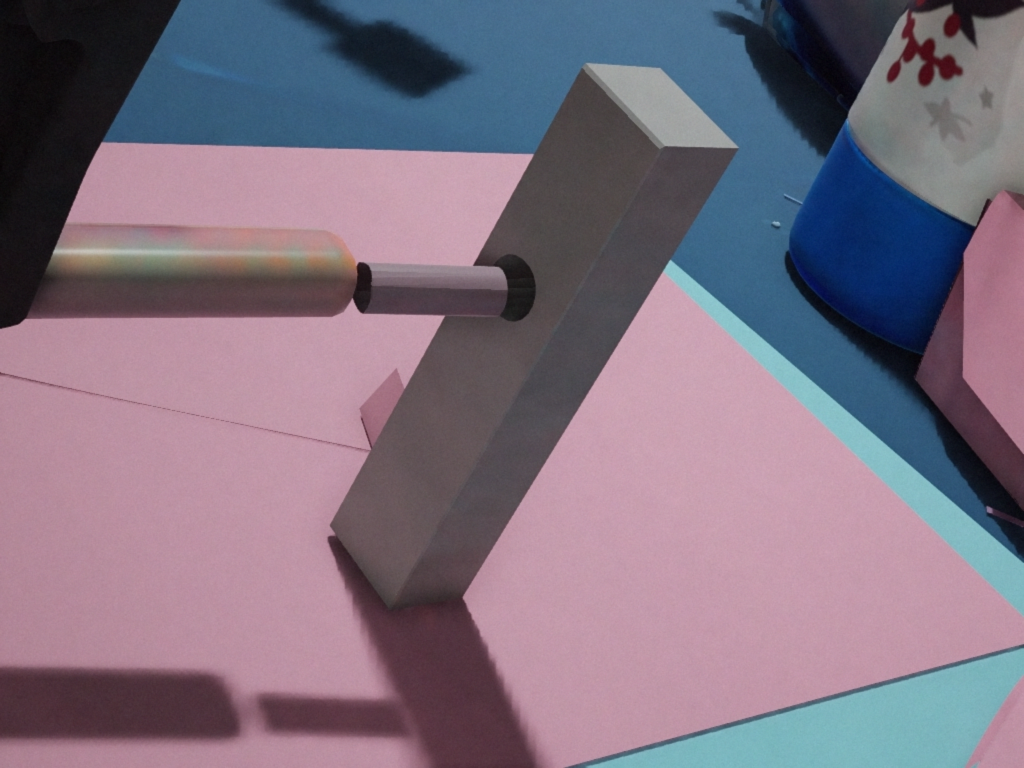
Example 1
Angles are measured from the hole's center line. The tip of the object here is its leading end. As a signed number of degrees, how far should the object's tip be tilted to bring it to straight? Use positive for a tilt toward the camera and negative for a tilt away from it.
-14°
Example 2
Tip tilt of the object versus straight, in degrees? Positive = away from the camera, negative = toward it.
-14°
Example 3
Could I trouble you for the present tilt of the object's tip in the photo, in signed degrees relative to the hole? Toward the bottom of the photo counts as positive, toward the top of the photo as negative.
+2°
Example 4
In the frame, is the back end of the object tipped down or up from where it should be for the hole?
up
